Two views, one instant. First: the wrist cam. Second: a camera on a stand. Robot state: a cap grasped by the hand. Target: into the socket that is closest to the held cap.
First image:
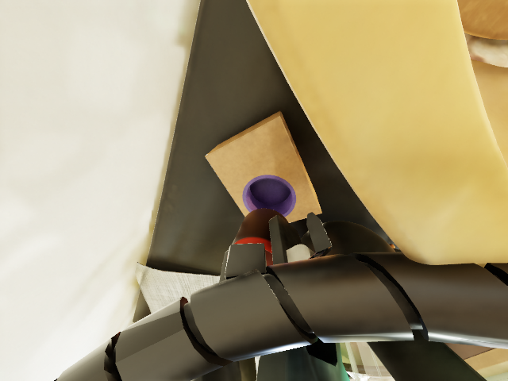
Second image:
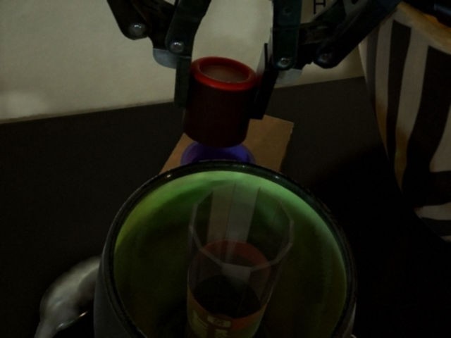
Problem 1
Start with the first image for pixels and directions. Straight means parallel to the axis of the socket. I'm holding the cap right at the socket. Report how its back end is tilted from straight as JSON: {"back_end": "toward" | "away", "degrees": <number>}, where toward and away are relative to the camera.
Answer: {"back_end": "toward", "degrees": 10}
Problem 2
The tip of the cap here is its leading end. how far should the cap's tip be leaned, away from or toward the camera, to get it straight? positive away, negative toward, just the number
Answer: -10°
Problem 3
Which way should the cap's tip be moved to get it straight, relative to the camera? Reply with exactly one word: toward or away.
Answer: toward
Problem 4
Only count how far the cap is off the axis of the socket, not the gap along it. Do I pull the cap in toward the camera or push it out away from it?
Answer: Pull it in toward the camera, 7 mm.
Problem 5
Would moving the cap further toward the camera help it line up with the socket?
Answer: Yes
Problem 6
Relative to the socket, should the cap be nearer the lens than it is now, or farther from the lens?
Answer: Nearer
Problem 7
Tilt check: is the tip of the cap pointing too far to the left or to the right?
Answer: right
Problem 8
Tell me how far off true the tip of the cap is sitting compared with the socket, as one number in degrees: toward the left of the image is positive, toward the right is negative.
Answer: -5°
